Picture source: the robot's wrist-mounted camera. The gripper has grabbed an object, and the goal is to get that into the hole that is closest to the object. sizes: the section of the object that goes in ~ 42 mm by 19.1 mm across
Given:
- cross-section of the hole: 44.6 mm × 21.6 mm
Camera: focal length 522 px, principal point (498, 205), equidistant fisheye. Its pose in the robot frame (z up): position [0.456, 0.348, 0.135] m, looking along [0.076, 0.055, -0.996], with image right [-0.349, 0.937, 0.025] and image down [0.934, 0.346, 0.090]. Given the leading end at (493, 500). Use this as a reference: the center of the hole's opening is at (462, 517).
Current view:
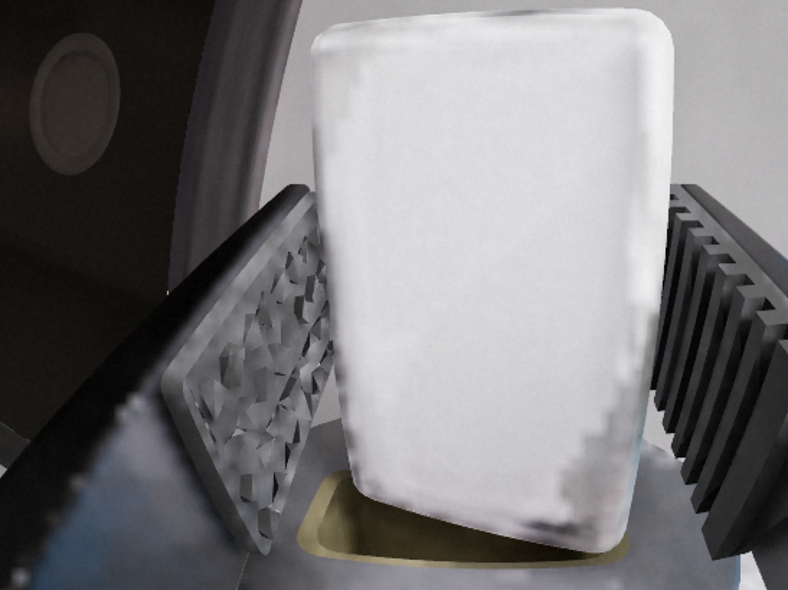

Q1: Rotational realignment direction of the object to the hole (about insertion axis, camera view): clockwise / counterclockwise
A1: counterclockwise
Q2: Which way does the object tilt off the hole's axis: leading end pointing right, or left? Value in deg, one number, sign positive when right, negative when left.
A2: 0.7
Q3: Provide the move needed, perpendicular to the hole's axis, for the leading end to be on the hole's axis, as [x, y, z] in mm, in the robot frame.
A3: [1.7, -4.6, 0.0]
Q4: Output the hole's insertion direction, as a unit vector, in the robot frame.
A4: [0.94, 0.34, 0.00]
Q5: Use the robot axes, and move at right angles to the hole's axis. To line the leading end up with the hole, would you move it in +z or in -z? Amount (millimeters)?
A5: 0.0 mm
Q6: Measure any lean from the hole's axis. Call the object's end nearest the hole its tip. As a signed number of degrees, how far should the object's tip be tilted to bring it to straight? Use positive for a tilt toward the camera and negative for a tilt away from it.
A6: +6.3°
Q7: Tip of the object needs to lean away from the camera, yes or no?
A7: No
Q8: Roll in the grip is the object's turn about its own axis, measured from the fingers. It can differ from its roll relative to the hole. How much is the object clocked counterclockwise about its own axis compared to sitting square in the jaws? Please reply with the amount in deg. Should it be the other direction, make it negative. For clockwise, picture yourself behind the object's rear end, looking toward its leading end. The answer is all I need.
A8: -19.0
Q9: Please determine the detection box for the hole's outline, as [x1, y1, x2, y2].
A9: [308, 472, 613, 557]
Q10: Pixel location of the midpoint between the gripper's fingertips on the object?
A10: (493, 267)
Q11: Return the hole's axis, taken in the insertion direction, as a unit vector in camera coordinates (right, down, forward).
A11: [-0.01, 1.00, 0.09]
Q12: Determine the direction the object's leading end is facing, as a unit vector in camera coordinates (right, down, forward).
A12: [0.00, 0.98, 0.20]
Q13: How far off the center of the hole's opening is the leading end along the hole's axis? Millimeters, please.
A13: 3.5 mm
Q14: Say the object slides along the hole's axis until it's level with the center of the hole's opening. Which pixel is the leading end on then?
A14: (493, 517)
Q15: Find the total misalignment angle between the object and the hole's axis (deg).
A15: 6.4 degrees
